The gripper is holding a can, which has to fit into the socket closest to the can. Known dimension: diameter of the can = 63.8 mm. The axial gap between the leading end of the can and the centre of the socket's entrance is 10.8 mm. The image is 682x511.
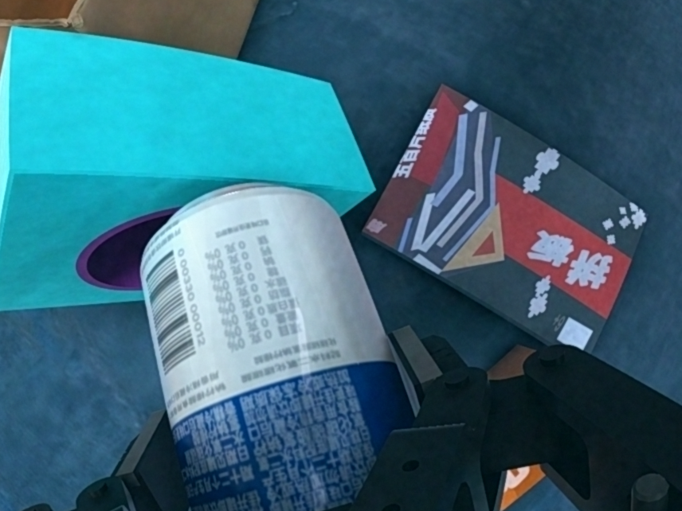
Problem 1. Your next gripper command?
Swing the can's tail end 8° away from the camera, pivoting on its leading end. Shift the can 22.6 mm left and 34.4 mm away from the camera. Then slide it straight in.
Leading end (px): (235, 229)
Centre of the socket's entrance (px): (174, 253)
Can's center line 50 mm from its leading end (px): (278, 379)
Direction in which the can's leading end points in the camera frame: [-0.26, -0.87, 0.42]
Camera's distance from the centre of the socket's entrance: 19.3 cm
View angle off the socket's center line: 68°
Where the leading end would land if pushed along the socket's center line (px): (227, 200)
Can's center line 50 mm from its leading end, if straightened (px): (278, 383)
